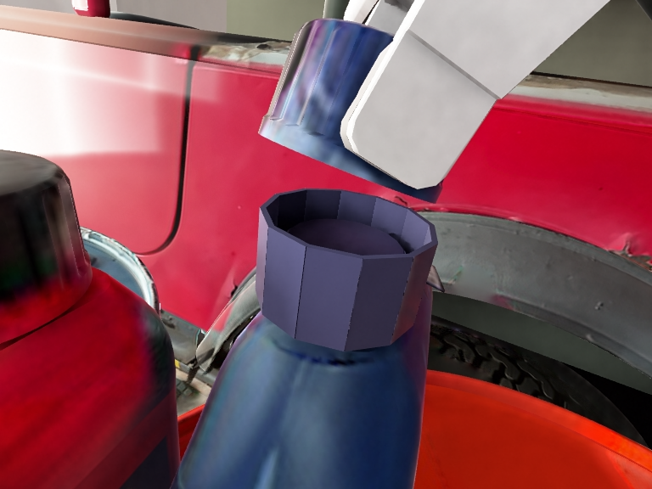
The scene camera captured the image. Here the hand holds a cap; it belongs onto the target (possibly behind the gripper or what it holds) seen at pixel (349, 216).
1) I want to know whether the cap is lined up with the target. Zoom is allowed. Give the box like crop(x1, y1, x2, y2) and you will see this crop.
crop(180, 50, 480, 350)
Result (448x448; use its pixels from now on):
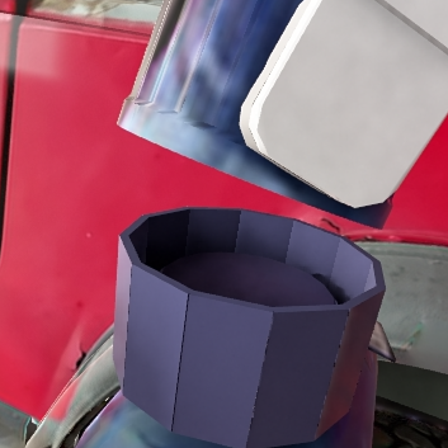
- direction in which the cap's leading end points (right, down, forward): [-0.36, 0.90, 0.25]
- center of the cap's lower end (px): [251, 175]
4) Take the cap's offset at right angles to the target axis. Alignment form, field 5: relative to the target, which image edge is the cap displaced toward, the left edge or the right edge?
Left edge
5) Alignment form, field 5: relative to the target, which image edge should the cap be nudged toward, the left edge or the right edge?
Right edge
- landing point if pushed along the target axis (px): [243, 222]
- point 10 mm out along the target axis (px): [264, 187]
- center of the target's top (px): [253, 248]
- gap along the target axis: 8.6 mm
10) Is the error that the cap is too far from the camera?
Yes
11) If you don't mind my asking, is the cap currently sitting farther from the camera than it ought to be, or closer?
farther
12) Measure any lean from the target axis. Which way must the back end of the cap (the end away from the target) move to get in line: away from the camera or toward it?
Toward it
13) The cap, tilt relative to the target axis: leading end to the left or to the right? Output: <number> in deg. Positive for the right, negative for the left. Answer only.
-12
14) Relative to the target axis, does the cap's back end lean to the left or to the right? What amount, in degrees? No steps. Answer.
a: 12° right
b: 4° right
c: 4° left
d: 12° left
a
